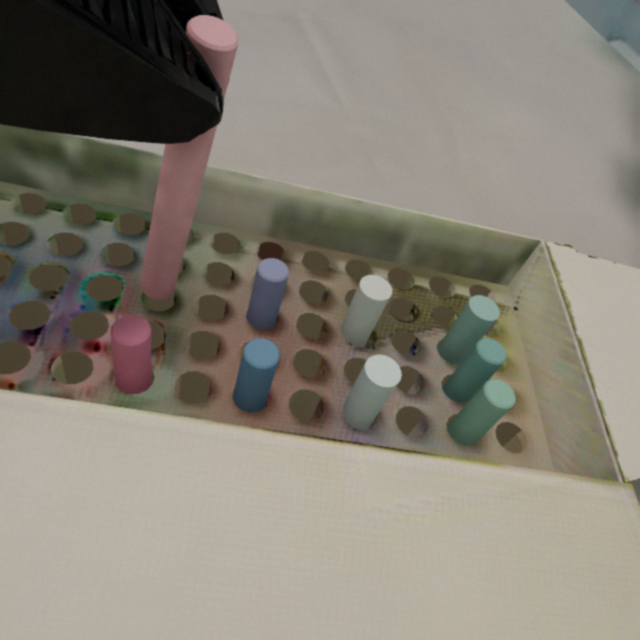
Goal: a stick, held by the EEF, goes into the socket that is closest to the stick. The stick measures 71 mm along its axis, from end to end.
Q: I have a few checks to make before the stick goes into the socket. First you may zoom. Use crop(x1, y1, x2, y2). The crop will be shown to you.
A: crop(70, 170, 230, 330)
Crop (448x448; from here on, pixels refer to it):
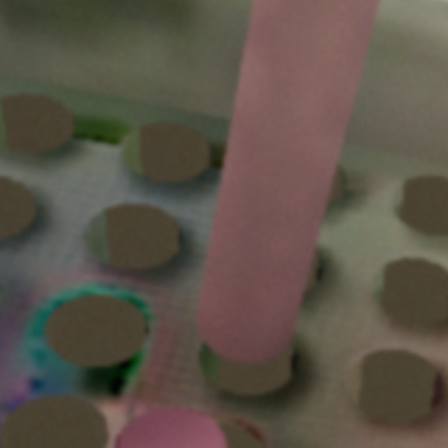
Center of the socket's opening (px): [248, 358]
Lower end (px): [245, 322]
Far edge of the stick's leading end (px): [246, 283]
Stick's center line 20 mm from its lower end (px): [275, 186]
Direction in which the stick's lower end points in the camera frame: [-0.36, 0.49, 0.79]
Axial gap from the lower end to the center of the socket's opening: 5 mm
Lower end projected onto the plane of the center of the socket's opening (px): [244, 356]
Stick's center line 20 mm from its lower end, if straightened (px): [248, 158]
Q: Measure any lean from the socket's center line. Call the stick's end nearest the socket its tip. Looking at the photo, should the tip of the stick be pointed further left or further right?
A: It should be pointed further right.
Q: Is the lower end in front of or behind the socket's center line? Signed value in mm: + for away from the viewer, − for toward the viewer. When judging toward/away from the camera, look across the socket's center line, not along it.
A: 0
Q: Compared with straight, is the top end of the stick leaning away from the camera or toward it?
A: Toward
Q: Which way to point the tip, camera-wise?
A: Toward the camera.
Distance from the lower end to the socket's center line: 0 mm
